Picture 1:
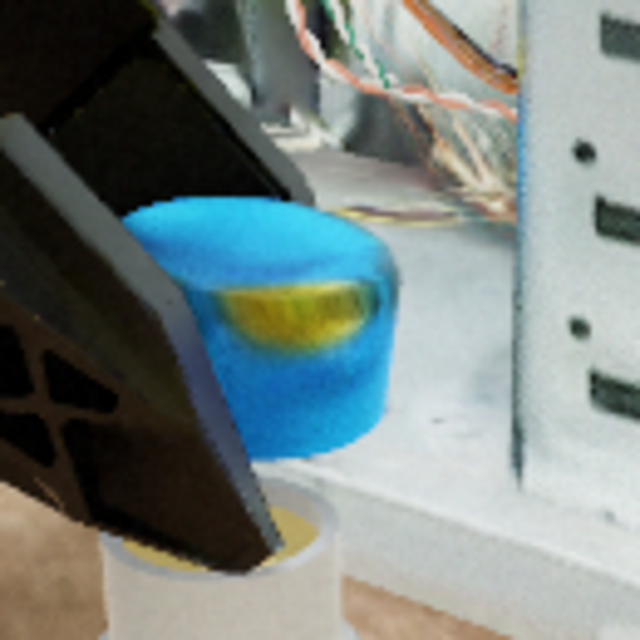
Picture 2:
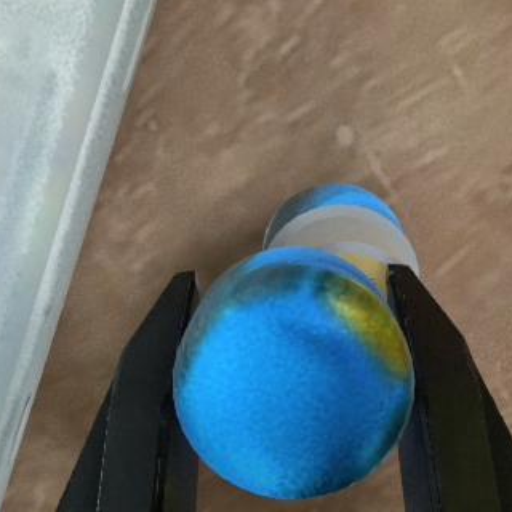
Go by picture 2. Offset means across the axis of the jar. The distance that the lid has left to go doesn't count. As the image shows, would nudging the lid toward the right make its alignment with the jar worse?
No
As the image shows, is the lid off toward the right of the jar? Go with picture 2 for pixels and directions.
No
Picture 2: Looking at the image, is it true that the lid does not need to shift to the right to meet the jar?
No
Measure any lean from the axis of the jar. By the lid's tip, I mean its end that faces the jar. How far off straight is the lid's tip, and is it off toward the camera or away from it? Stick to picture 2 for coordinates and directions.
7°, away from the camera
